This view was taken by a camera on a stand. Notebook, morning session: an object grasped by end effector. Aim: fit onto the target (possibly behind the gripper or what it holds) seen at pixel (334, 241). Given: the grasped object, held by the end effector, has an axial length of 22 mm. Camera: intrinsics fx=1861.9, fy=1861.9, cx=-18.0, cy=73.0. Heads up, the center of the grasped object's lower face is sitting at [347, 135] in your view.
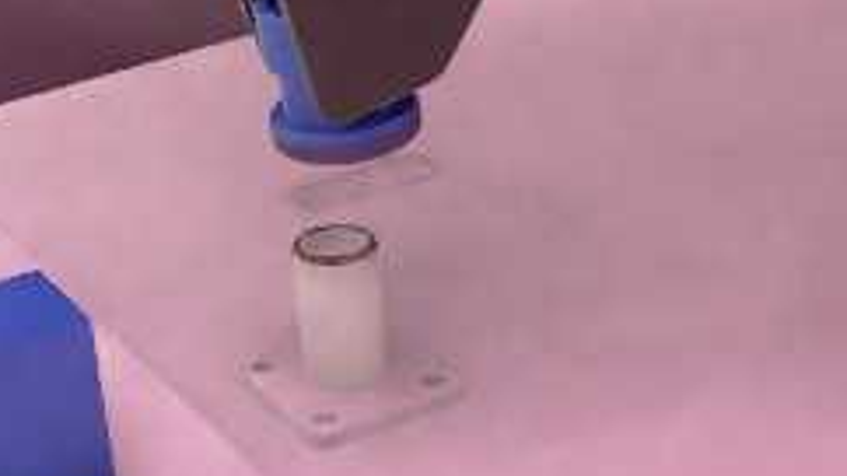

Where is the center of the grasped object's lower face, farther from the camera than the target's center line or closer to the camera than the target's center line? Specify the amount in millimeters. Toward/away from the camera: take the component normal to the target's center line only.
Farther, 1 mm
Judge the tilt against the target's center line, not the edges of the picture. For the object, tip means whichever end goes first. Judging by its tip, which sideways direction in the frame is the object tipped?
Right
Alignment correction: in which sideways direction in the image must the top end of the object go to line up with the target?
Right
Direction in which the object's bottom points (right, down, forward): [0.22, 0.91, 0.34]
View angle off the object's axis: 66.1 degrees
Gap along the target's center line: 11 mm
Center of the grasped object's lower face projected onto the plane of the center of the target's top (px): [356, 237]
